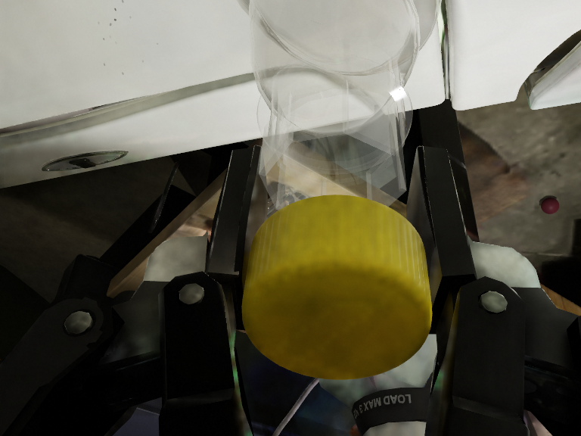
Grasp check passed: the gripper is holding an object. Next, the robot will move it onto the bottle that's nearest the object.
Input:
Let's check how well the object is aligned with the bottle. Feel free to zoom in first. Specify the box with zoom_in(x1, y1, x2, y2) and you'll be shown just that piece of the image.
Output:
zoom_in(140, 80, 470, 410)
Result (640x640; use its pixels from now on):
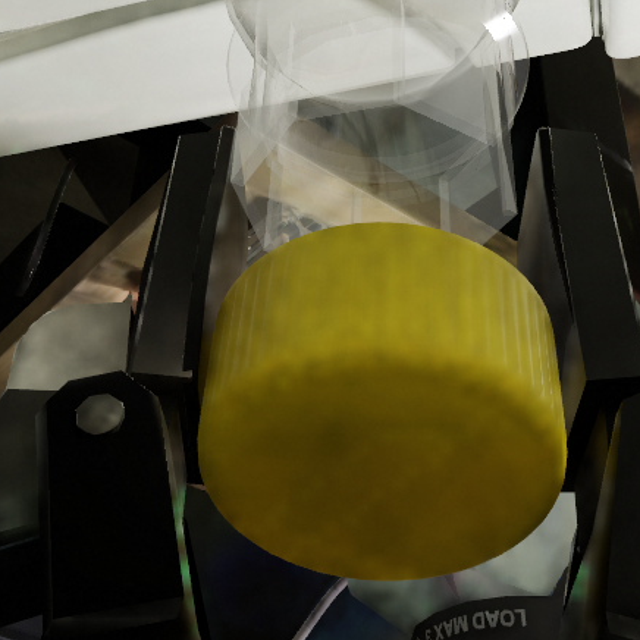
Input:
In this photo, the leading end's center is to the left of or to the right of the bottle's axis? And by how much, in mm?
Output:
Right, 0.8 mm
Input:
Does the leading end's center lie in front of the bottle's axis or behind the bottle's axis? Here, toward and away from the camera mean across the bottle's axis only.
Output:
Behind
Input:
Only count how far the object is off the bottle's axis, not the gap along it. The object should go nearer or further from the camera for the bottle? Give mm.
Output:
Nearer, 11.1 mm.
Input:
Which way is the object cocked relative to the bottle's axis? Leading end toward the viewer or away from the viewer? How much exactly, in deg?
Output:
Away, 11°
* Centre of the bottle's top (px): (374, 198)
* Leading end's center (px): (381, 351)
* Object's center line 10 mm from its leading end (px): (380, 425)
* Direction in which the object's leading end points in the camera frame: [0.07, -0.66, 0.75]
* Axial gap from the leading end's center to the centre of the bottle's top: 11.3 mm
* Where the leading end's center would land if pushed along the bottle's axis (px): (382, 266)
